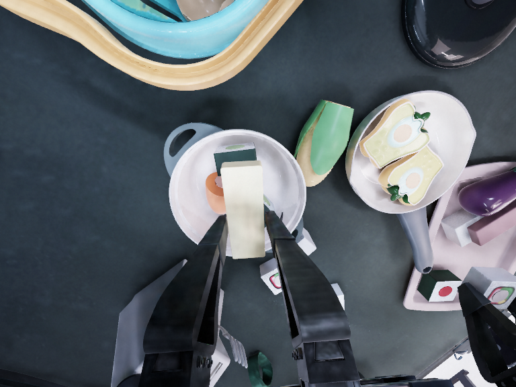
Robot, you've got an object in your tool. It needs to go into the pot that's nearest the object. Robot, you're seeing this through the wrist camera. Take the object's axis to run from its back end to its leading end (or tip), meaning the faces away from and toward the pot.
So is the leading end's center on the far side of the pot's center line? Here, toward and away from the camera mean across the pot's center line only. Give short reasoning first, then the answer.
Leading end at (245, 210), pot at (239, 200)
Gap along the axis ≈ 28.2 mm
Pushed straight in, it lands at (245, 195)
Its miss has a component of 5.1 px to the near side
Scale that way ≈ 1.08 px/mm
Offset = 5.1 / 1.08 = 4.7 mm
Final answer: no

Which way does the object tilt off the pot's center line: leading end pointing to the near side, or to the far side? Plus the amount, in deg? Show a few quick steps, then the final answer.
If it were straight, the object would be seen about 26° from end-on
It's seen about 33° from end-on
Its back end leans 33 - 26 = 7° to the far side, so its leading end points to the near side
Final answer: 7 deg to the near side

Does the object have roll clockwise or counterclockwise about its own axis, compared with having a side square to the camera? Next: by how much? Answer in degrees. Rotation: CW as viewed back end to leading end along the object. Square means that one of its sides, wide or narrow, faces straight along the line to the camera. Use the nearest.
4 deg counterclockwise

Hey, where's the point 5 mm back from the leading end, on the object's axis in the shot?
(245, 214)

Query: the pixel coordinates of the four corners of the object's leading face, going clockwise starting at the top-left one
(221, 162), (261, 159), (264, 248), (233, 250)
